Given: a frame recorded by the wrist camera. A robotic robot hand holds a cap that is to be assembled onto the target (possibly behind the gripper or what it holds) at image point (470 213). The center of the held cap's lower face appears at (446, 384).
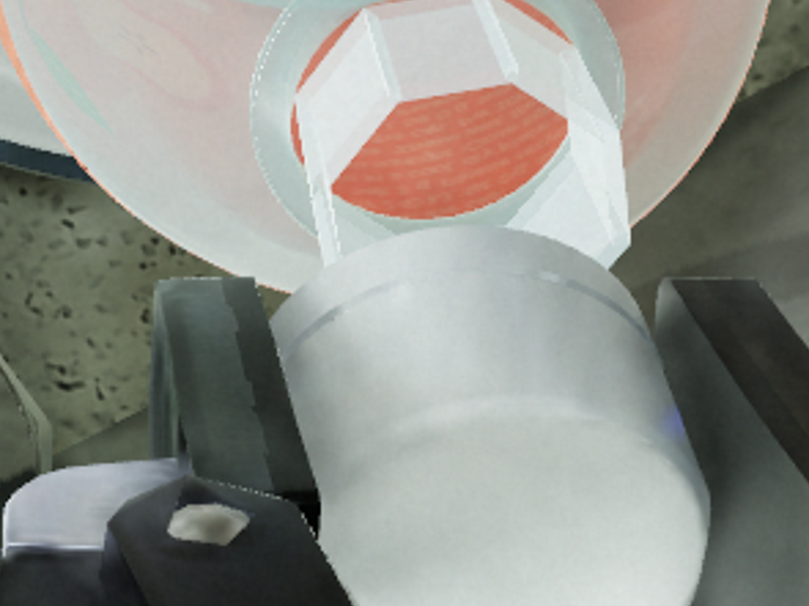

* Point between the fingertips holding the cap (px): (444, 395)
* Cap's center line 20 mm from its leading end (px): (496, 572)
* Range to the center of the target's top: 18.0 cm
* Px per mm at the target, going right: 12.9
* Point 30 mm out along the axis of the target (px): (536, 415)
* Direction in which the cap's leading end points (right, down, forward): [0.01, -0.56, 0.83]
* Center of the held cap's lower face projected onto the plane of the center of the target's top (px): (428, 318)
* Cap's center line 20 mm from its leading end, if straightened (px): (486, 535)
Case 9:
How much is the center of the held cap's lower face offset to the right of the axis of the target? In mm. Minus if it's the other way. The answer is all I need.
-5.5
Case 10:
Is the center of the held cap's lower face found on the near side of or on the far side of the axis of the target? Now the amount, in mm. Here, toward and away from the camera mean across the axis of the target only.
Far side, 8.2 mm
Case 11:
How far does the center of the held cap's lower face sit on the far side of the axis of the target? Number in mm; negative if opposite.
8.2
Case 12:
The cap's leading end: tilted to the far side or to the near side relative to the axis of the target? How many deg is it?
Near side, 10 degrees
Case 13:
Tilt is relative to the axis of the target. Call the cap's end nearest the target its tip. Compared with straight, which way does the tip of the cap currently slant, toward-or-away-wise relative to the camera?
Toward the camera
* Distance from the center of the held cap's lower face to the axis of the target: 9.9 mm
